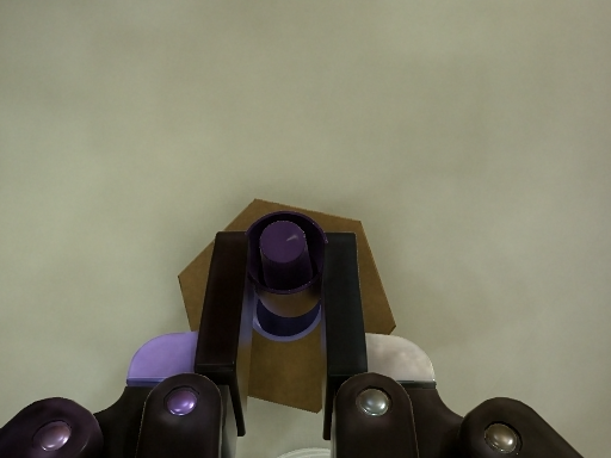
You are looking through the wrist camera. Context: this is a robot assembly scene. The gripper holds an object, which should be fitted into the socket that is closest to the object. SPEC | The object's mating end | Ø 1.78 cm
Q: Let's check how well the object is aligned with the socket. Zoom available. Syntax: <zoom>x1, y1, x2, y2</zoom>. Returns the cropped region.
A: <zoom>210, 200, 390, 380</zoom>
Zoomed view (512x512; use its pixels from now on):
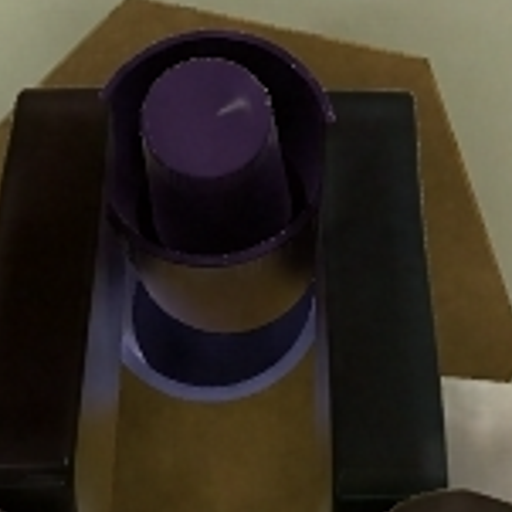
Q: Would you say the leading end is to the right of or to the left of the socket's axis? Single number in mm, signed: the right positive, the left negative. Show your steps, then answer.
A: Leading end at (228, 244), socket at (211, 283)
Gap along the axis ≈ 14.6 mm
Pushed straight in, it lands at (239, 273)
Its miss has a component of 27.8 px to the right
Scale that way ≈ 10.8 px/mm
Offset = 27.8 / 10.8 = 2.6 mm
Answer: 2.6
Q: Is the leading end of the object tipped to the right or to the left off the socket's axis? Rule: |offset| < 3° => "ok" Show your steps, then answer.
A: Leading end at (228, 244)
20 mm back along its center line: (213, 158)
If it were straight, that would be at (208, 193)
The difference has a component of 4.6 px to the right
At about 13.55 px/mm, that's 4.6 / 13.55 = 0.3 mm
Its tail end leans asin(0.3 / 20) = 1° that way, so its leading end points to the left
Answer: ok
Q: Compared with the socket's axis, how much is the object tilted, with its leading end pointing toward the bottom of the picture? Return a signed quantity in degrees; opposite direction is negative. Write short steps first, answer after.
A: Leading end at (228, 244)
20 mm back along its center line: (213, 158)
If it were straight, that would be at (208, 193)
The difference has a component of 35.7 px toward the top of the picture
At about 13.27 px/mm, that's 35.7 / 13.27 = 2.7 mm
Its tail end leans asin(2.7 / 20) = 8° that way, so its leading end points toward the bottom of the picture
Answer: 8
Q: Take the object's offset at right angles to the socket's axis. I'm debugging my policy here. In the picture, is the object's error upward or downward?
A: Upward
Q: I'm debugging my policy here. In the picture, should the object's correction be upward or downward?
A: Downward
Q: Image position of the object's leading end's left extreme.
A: (134, 244)
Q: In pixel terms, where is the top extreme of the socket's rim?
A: (212, 182)
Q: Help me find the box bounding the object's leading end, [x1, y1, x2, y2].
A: [135, 156, 321, 335]
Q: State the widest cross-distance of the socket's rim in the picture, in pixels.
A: 207 px
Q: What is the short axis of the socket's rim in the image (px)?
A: 202 px
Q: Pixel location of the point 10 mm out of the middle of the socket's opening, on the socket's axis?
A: (202, 264)
